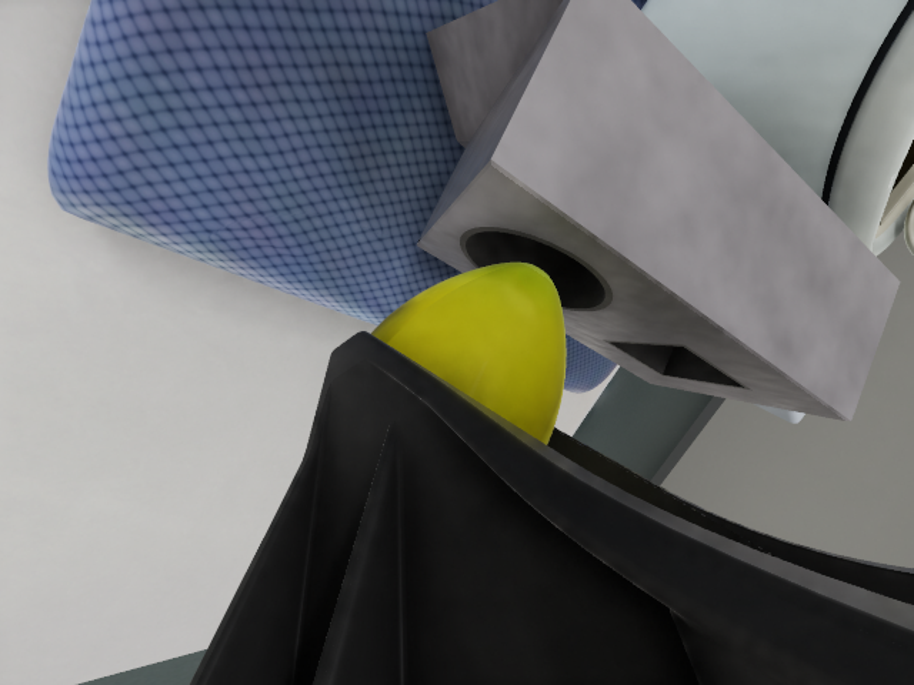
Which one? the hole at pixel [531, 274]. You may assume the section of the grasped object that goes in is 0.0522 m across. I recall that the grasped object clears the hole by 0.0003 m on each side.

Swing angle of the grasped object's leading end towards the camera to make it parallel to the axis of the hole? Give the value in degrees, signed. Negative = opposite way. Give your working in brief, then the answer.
If it were straight, the grasped object would be seen about 68° from end-on
It's seen about 77° from end-on
Its back end leans 77 - 68 = 9° farther from the camera, so its leading end points closer to the camera
Final answer: -9

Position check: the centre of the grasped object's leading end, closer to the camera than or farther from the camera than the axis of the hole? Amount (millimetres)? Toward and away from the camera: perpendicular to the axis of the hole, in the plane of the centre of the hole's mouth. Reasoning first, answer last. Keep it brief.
Leading end at (540, 270), hole at (531, 274)
Gap along the axis ≈ 10.3 mm
Pushed straight in, it lands at (555, 236)
Its miss has a component of 43.6 px closer to the camera
Scale that way ≈ 1.32 px/mm
Offset = 43.6 / 1.32 = 33.0 mm
Final answer: closer, 33.0 mm

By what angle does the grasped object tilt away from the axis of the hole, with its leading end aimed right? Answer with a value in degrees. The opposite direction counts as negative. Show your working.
Leading end at (540, 270)
30 mm back along its center line: (474, 361)
If it were straight, that would be at (492, 372)
The difference has a component of 20.5 px left
At about 3.8 px/mm, that's 20.5 / 3.8 = 5.4 mm
Its back end leans asin(5.4 / 30) = 10° that way, so its leading end points right
Final answer: 10

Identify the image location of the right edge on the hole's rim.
(600, 304)

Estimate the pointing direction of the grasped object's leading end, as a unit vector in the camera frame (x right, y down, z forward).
[0.57, -0.82, -0.07]

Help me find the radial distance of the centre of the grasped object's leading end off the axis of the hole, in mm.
33.1 mm

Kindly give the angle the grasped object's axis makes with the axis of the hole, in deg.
13 degrees
